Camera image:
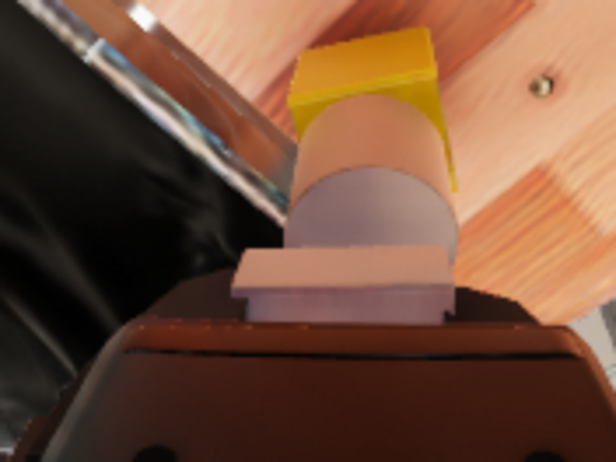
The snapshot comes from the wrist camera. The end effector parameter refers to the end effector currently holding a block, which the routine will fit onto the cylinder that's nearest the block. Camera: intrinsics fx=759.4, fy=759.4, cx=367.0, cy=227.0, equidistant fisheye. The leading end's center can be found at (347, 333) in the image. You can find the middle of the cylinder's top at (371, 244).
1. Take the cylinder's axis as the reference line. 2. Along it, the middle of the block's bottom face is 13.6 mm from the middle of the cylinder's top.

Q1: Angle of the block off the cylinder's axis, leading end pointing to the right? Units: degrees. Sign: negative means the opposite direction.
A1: 0
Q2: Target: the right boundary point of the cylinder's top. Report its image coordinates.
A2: (460, 247)
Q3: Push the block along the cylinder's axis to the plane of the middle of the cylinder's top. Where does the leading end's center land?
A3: (349, 282)
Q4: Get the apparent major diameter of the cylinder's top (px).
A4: 177 px
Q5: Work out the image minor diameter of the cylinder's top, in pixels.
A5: 147 px
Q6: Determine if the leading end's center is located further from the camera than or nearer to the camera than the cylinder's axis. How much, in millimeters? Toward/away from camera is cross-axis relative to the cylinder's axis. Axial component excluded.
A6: Further, 7.7 mm
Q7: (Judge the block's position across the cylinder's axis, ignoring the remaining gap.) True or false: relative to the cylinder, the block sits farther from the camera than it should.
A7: True
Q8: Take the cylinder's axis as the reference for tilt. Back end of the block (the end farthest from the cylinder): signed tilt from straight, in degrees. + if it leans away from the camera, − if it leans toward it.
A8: -13°
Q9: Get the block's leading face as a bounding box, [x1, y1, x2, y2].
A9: [243, 242, 445, 413]
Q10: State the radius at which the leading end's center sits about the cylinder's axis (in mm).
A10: 8.4 mm
